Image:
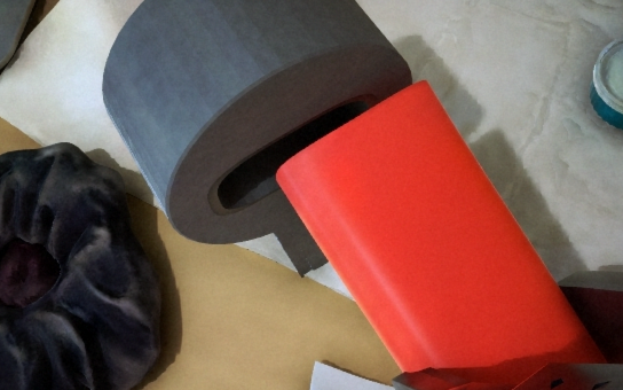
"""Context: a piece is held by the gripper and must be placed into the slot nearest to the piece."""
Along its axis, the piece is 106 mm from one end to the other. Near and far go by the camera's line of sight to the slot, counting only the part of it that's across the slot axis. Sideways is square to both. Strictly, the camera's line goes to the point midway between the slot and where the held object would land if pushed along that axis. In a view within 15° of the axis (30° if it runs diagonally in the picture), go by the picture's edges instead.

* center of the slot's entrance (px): [294, 155]
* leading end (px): [350, 130]
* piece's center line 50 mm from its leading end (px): [468, 311]
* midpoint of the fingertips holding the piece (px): [504, 364]
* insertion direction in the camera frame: [-0.48, -0.76, 0.44]
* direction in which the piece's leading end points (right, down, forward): [-0.50, -0.83, 0.23]
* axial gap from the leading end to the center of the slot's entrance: 5 mm
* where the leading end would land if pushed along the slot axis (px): [340, 116]

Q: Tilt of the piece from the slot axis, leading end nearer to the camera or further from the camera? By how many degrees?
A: nearer, 12 degrees

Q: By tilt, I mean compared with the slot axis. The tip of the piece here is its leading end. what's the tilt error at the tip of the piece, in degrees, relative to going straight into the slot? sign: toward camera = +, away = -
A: +12°

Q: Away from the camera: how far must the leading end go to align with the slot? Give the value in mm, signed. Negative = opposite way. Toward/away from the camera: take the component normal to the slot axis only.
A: +2
